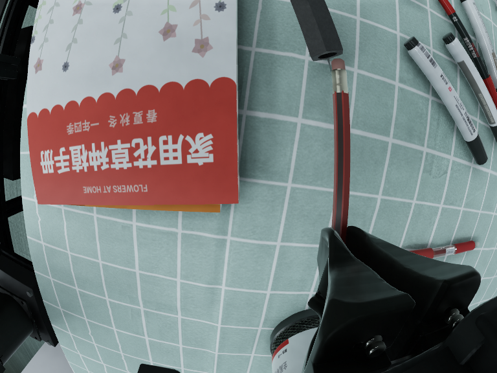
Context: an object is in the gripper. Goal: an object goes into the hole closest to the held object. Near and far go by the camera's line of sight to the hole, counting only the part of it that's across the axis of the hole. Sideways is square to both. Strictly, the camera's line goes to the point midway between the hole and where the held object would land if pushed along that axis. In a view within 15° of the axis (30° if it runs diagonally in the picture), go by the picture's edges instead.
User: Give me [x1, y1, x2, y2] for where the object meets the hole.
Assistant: [290, 10, 390, 110]
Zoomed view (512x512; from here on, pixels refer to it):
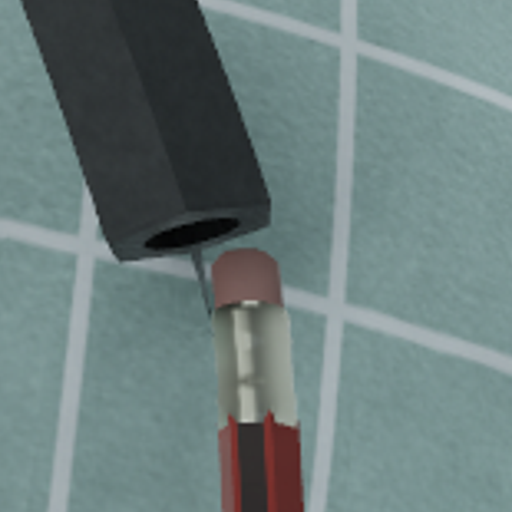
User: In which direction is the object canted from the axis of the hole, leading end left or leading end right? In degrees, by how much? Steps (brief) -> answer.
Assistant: Leading end at (244, 258)
20 mm back along its center line: (259, 452)
If it were straight, that would be at (300, 453)
The difference has a component of 39.5 px left
At about 10.16 px/mm, that's 39.5 / 10.16 = 3.9 mm
Its tail end leans asin(3.9 / 20) = 11° that way, so its leading end points right
=> right, 11°
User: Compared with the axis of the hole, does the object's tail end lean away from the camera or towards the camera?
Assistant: towards
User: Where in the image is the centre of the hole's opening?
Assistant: (191, 234)
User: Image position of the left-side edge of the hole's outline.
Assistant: (143, 247)
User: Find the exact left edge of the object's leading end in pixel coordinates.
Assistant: (210, 260)
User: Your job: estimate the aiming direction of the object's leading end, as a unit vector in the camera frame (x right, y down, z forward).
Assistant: [-0.01, -0.99, -0.12]
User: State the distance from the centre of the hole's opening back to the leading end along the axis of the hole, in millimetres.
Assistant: 3.6 mm
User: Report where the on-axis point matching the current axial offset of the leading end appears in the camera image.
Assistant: (202, 268)
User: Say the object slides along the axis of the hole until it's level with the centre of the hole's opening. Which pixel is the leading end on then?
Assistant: (233, 224)
